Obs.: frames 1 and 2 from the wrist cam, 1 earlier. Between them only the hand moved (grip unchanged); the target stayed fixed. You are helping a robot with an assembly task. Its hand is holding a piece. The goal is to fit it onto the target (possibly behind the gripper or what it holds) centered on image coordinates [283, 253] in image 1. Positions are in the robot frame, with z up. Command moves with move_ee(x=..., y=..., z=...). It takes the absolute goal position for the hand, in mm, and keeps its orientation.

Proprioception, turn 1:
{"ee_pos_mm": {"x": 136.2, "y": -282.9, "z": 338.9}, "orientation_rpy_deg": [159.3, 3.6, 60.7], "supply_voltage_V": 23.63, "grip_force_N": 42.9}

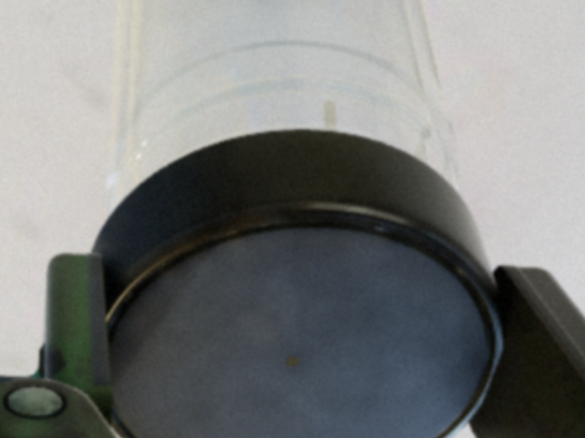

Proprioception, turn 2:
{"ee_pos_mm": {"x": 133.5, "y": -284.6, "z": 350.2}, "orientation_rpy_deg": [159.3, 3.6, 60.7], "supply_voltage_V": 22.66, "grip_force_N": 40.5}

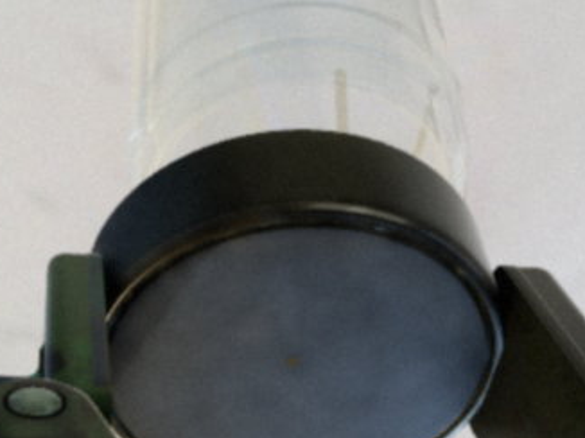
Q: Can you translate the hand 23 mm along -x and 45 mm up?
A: move_ee(x=110.5, y=-284.6, z=395.2)

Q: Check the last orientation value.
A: [159.3, 3.6, 60.7]

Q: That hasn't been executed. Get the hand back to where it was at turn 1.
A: move_ee(x=136.2, y=-282.9, z=338.9)
